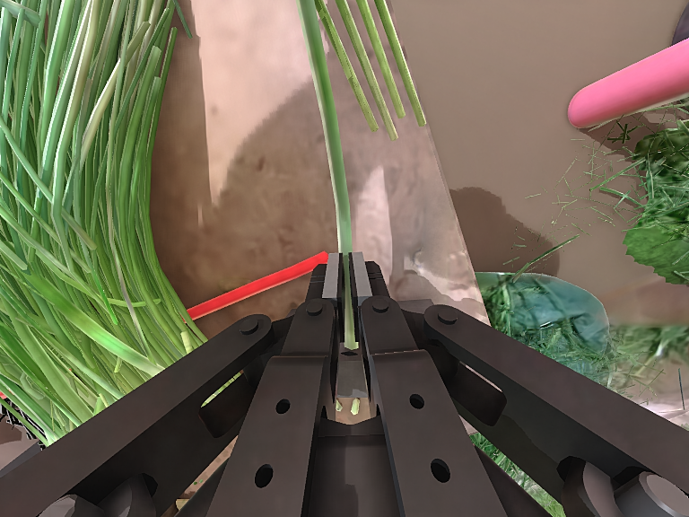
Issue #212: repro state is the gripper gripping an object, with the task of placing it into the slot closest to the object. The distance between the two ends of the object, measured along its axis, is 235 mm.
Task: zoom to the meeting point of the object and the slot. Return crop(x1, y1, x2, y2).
crop(320, 280, 420, 380)
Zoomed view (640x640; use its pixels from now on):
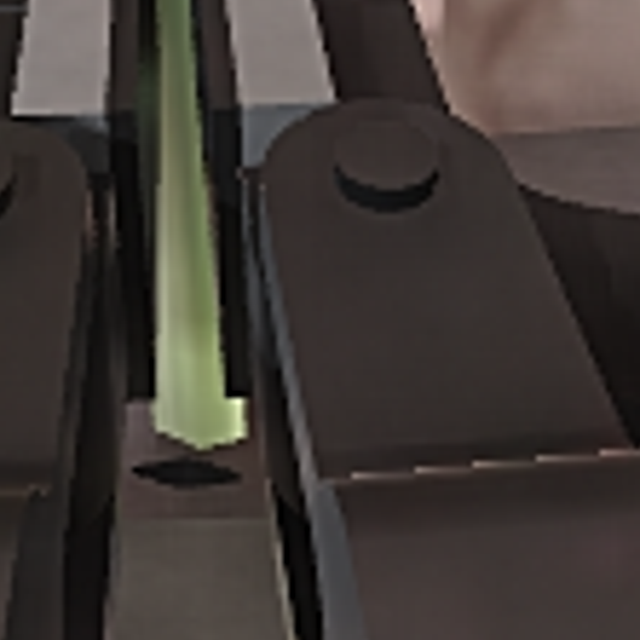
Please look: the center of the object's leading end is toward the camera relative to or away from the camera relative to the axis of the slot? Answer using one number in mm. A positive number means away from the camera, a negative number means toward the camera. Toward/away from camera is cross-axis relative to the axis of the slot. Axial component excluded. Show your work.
Leading end at (207, 449), slot at (186, 472)
Gap along the axis ≈ 1.8 mm
Pushed straight in, it lands at (210, 466)
Its miss has a component of 1.6 px away from the camera
Scale that way ≈ 7.37 px/mm
Offset = 1.6 / 7.37 = 0.2 mm
So: +0.2
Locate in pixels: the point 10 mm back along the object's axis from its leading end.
(190, 350)
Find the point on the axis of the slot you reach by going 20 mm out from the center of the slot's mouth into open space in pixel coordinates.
(153, 272)
